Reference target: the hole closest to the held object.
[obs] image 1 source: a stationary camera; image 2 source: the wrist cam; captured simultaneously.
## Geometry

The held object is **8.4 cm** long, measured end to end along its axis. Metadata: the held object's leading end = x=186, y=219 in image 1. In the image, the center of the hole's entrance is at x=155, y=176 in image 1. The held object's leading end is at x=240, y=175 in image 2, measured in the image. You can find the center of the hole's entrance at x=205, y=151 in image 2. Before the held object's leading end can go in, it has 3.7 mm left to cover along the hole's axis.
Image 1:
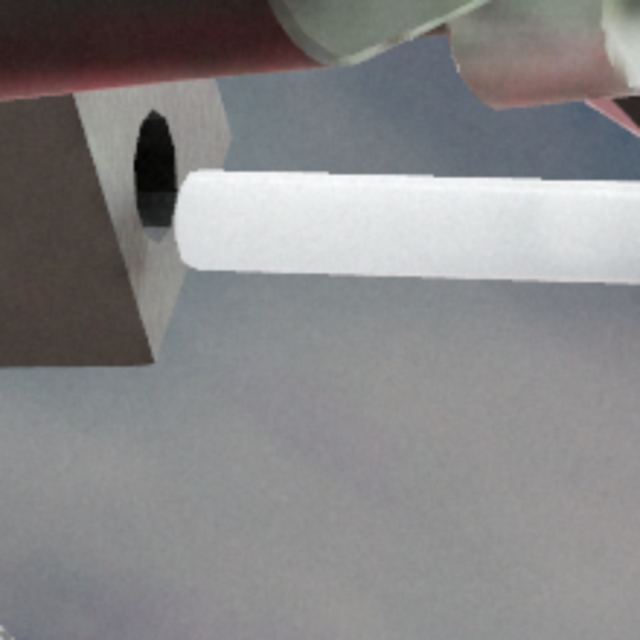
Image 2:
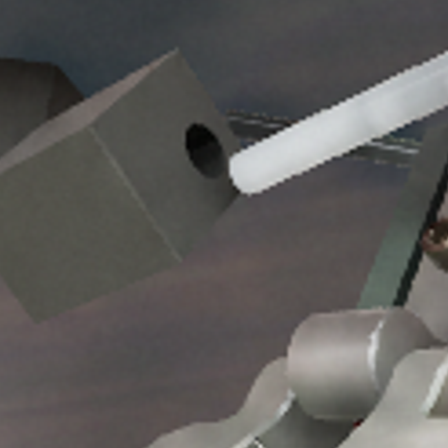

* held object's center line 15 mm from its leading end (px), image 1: x=403, y=226
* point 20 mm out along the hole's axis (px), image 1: x=440, y=170
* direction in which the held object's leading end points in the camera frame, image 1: [-0.95, -0.04, 0.30]
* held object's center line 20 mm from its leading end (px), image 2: x=347, y=125
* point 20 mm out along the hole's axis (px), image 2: x=306, y=101
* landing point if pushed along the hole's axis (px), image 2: x=222, y=183
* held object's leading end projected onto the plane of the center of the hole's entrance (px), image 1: x=133, y=220
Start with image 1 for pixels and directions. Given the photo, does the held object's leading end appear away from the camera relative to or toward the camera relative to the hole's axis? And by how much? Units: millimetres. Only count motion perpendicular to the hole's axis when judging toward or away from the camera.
toward, 4.8 mm
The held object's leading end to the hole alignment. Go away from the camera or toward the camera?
away
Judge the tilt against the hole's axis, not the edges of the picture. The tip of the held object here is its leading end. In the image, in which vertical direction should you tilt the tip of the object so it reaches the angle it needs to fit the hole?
Down
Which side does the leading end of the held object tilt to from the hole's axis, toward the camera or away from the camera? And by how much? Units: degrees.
toward, 1°
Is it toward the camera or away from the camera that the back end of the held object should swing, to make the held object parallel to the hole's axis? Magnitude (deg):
toward, 1°
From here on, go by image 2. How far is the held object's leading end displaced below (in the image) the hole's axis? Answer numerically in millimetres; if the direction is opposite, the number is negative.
5.7
